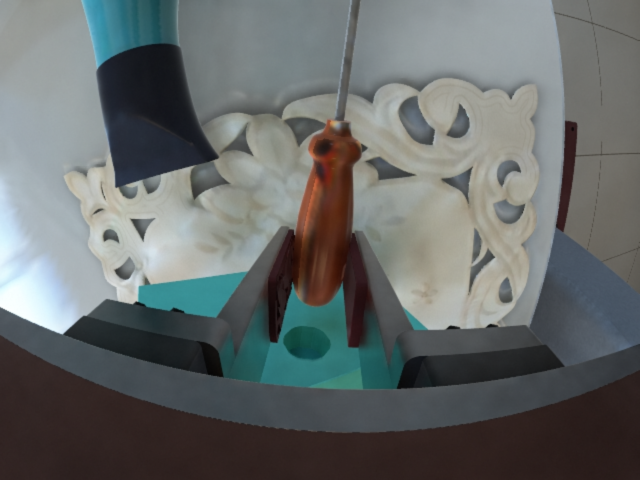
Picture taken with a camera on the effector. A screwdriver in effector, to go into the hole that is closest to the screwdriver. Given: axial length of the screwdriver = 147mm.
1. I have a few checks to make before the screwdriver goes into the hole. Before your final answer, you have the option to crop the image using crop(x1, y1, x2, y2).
crop(120, 150, 450, 480)
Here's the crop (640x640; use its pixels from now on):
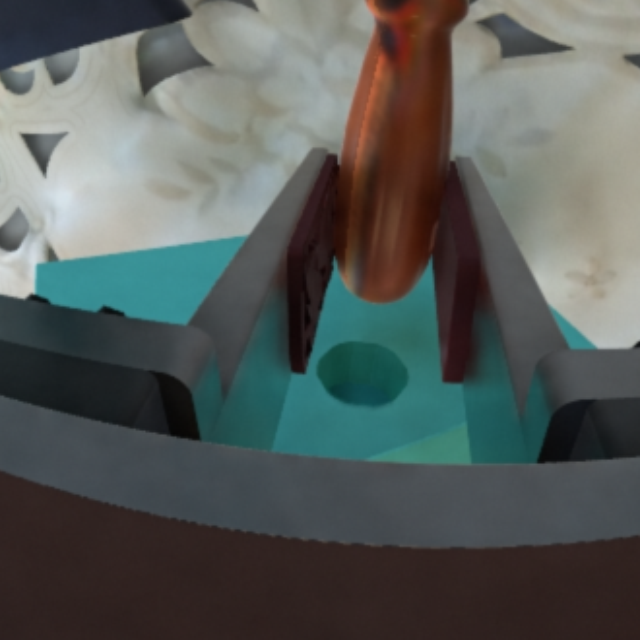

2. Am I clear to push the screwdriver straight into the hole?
No. Swing the screwdriver's back end 4° away from the camera, pivoting on its leading end. Then push it straight in.

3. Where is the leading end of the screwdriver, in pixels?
[376, 288]

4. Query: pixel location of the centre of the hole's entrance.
[362, 372]

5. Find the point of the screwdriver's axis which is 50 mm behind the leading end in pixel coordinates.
[409, 60]

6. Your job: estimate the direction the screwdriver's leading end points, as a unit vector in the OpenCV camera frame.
[-0.12, 0.86, 0.50]

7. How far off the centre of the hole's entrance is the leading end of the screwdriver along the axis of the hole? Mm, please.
25.8 mm

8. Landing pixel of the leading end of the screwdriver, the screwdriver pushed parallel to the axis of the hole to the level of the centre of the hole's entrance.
[363, 372]

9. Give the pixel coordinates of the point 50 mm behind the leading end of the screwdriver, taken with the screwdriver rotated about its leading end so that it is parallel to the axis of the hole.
[414, 55]
